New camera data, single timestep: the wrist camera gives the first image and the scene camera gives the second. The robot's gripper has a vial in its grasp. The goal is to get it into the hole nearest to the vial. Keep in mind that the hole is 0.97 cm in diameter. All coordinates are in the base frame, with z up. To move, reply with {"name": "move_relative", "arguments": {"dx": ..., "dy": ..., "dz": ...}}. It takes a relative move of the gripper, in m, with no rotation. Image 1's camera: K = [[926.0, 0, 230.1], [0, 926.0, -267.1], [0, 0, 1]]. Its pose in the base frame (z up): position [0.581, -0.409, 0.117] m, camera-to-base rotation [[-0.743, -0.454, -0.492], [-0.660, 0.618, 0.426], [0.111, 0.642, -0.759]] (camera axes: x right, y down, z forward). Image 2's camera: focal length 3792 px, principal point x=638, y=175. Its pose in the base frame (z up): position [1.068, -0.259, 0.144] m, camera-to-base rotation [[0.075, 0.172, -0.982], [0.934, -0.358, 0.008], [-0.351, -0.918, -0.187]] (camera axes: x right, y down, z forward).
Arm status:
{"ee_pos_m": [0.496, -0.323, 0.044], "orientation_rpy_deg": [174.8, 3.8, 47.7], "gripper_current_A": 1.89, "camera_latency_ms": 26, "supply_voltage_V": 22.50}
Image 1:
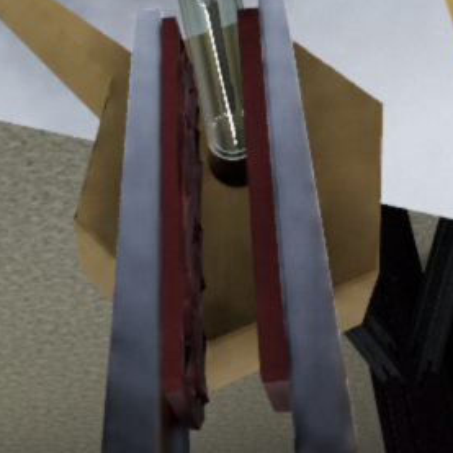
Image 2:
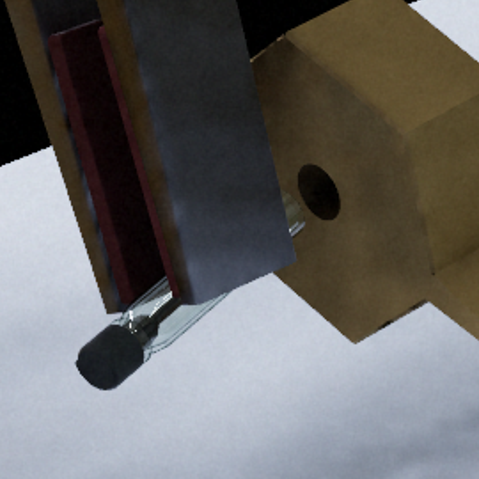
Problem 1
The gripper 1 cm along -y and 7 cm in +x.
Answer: {"name": "move_relative", "arguments": {"dx": 0.070, "dy": -0.010, "dz": 0.000}}
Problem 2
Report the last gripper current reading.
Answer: 1.89 A
